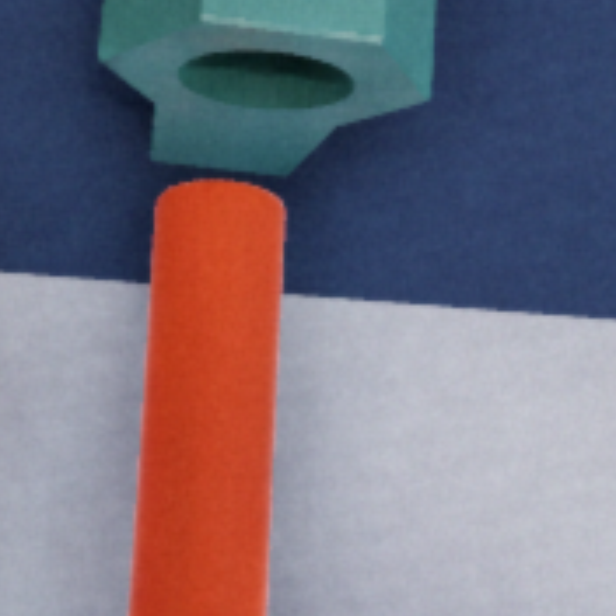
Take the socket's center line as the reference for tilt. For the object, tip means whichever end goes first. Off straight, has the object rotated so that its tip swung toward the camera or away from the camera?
Away from the camera
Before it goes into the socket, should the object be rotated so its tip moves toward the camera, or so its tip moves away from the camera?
It should be rotated so its tip moves toward the camera.
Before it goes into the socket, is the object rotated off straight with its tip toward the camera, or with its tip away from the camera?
It's rotated with its tip away from the camera.
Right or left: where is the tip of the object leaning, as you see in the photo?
left
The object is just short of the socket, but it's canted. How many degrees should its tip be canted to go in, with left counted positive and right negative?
-2°
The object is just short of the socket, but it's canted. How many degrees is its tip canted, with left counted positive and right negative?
+2°
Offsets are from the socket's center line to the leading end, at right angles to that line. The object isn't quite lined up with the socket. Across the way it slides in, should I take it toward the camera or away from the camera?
toward
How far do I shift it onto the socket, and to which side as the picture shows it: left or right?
3 mm to the right
